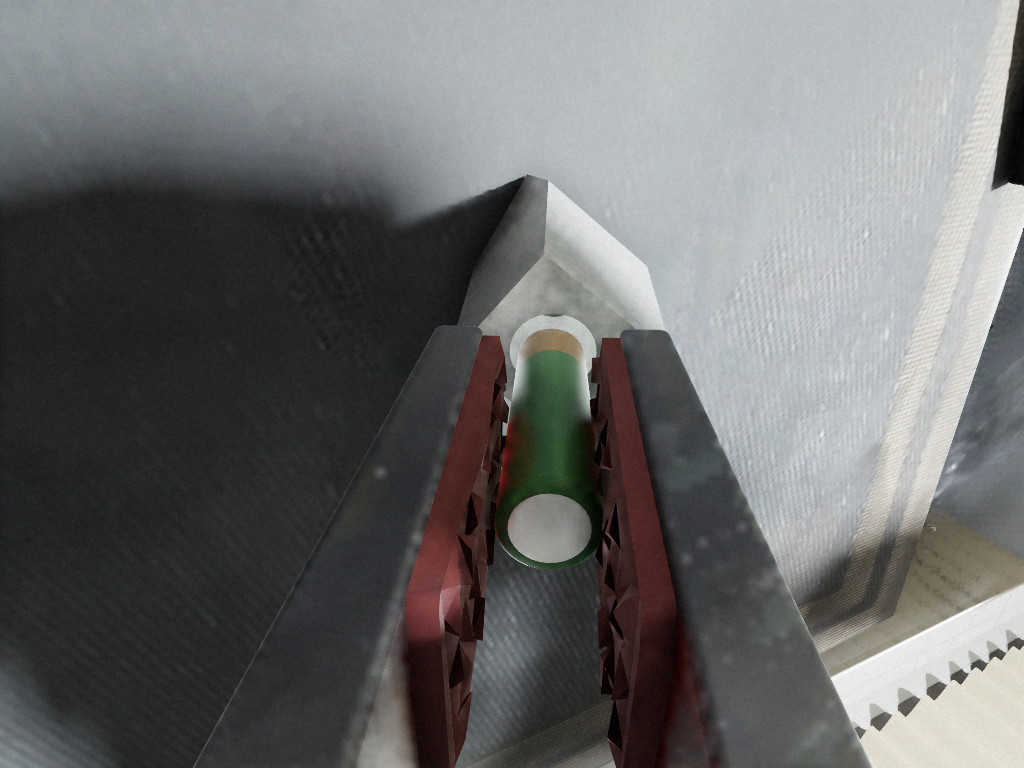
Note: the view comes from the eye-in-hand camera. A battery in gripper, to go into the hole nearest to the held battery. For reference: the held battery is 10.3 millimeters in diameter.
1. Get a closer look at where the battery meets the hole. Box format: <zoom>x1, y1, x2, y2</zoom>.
<zoom>430, 140, 820, 530</zoom>
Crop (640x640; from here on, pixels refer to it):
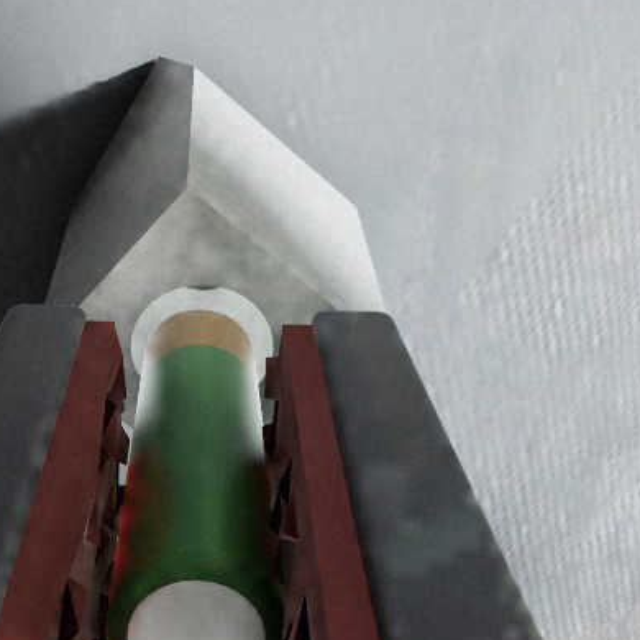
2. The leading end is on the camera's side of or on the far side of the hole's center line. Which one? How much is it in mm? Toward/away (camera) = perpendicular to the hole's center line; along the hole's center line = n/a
Camera's side, 2 mm
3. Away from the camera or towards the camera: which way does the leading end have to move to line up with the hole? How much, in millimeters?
Away, 2 mm
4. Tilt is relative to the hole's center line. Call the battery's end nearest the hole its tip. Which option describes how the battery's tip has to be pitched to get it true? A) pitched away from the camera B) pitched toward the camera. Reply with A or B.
B
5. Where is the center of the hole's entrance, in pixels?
(201, 348)
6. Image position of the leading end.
(199, 353)
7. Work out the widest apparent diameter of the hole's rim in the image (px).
142 px
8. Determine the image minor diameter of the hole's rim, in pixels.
122 px
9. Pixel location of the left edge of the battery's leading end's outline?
(146, 352)
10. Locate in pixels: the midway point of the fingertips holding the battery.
(195, 425)
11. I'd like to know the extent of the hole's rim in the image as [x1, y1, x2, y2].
[131, 285, 272, 407]
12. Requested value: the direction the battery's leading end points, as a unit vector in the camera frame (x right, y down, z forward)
[0.06, -0.40, 0.91]
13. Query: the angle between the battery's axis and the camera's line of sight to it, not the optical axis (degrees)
21°
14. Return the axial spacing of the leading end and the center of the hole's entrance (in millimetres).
5 mm
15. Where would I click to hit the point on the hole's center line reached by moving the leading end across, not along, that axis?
(201, 373)
